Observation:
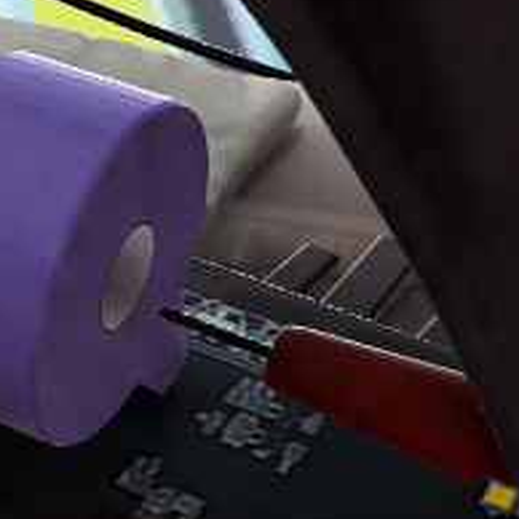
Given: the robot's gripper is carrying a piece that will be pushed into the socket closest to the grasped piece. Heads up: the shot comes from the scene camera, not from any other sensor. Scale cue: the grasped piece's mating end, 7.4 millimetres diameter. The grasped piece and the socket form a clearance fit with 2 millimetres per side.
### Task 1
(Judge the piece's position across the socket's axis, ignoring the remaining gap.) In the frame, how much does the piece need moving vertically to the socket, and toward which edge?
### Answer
2 mm, toward the top edge

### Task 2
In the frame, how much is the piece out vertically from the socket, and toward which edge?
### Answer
2 mm, toward the bottom edge

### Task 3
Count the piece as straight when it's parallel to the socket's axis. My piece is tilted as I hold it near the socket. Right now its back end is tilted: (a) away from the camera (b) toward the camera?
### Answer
a

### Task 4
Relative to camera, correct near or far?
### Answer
Near

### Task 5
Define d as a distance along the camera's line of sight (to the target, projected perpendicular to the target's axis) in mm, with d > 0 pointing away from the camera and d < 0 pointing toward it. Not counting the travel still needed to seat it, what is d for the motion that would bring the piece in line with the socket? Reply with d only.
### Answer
-5

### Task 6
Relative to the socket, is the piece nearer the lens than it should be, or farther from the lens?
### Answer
Farther
